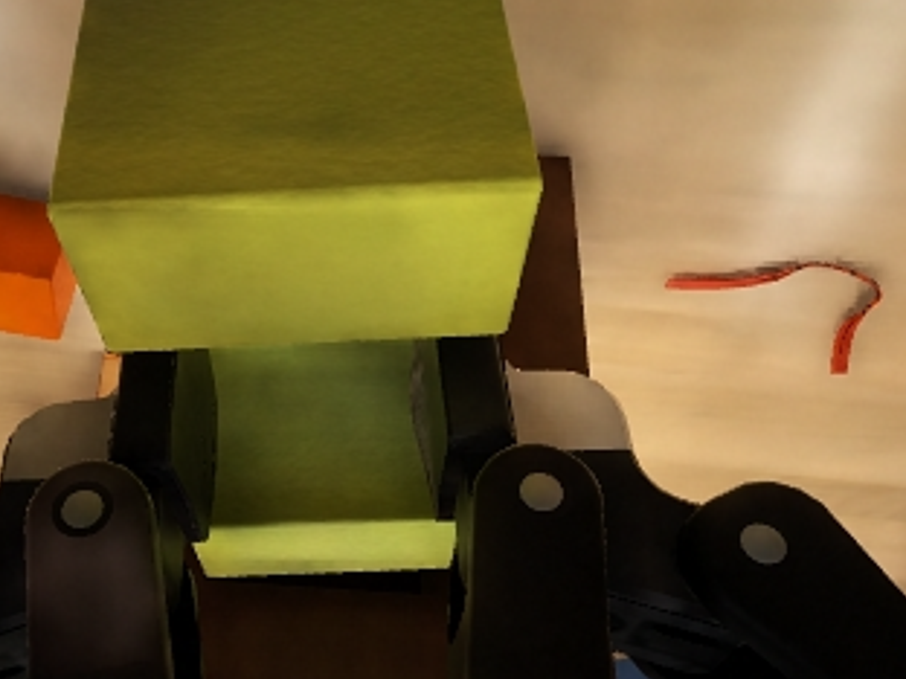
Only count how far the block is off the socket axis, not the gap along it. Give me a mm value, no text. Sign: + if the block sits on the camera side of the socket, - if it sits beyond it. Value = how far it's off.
2.1

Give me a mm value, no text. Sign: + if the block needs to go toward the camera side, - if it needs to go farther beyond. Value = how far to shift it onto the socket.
-2.1

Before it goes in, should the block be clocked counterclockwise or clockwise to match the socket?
clockwise

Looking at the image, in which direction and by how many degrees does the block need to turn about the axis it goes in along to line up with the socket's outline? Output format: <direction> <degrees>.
clockwise 6
